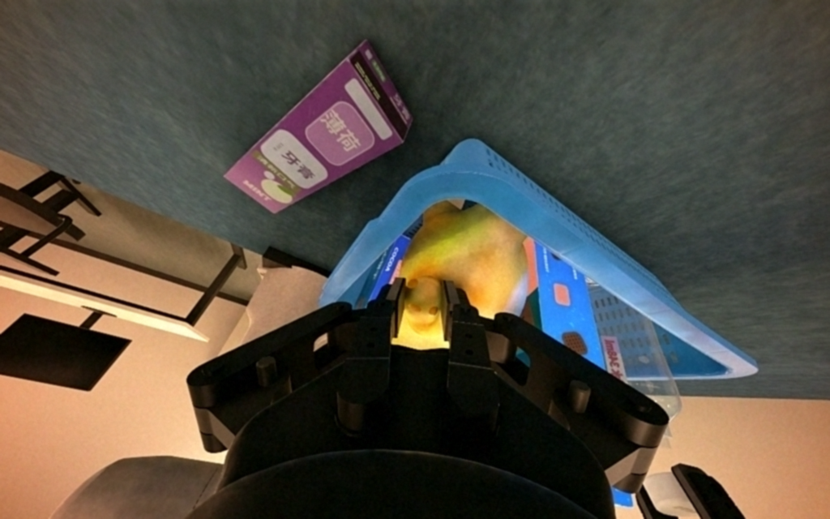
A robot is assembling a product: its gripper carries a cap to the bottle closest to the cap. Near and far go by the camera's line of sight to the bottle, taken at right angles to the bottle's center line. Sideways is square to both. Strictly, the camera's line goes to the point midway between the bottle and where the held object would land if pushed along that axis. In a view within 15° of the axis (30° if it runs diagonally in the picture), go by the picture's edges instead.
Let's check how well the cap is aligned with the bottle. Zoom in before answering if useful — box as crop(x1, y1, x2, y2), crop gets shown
crop(600, 379, 740, 519)
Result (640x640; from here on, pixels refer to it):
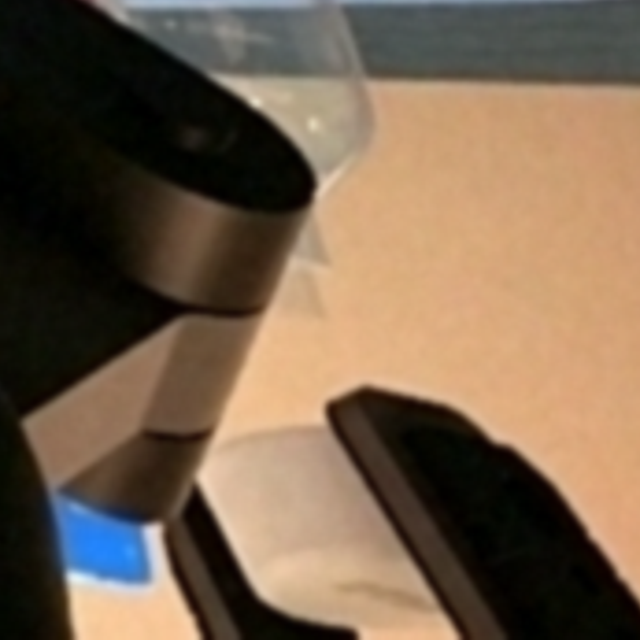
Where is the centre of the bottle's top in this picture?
(216, 301)
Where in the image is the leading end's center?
(316, 462)
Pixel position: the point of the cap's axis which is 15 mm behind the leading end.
(388, 584)
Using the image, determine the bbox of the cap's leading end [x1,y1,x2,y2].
[191, 420, 448, 501]
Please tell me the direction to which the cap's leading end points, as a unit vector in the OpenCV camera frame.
[0.12, -0.53, 0.84]
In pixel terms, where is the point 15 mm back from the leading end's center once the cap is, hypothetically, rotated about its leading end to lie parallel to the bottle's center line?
(350, 582)
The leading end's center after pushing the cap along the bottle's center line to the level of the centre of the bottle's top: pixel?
(273, 315)
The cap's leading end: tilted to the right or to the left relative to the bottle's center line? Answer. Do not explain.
left
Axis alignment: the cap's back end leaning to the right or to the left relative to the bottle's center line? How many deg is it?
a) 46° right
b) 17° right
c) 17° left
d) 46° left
b
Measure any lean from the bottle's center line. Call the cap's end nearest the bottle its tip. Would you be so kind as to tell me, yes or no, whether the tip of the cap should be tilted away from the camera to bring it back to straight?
No
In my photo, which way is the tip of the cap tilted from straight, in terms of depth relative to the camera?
Away from the camera
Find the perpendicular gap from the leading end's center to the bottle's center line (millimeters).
10.6 mm
